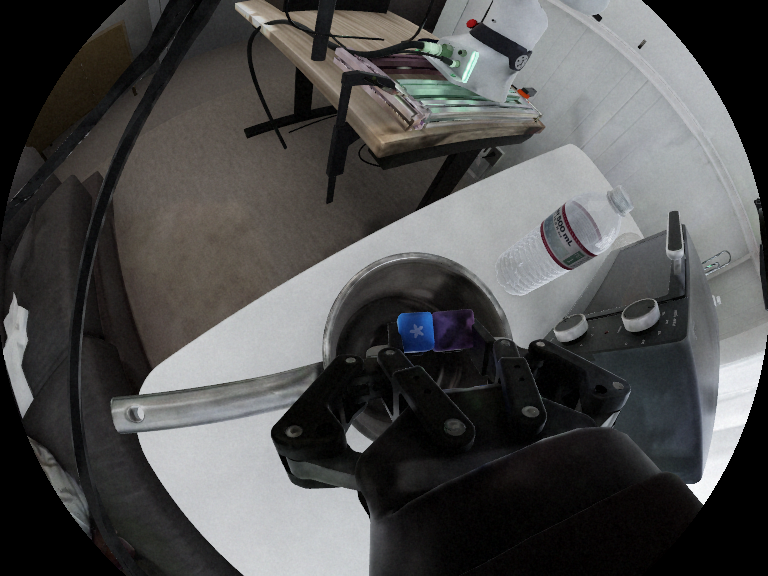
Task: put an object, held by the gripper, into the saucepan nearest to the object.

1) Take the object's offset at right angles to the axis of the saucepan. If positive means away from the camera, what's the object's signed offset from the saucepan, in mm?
-3.0 mm

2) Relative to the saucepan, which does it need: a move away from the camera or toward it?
away

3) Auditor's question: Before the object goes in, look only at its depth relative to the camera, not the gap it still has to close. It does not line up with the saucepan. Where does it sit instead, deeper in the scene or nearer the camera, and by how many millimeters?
Nearer the camera, 3.0 mm

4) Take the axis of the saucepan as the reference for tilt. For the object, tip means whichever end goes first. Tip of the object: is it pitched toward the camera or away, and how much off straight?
Away, 14°

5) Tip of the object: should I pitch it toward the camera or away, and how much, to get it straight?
Toward, 14°

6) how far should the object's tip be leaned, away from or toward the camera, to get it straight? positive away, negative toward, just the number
-14°

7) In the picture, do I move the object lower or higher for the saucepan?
Move it lower in the picture.

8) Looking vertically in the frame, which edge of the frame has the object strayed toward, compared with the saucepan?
The top edge
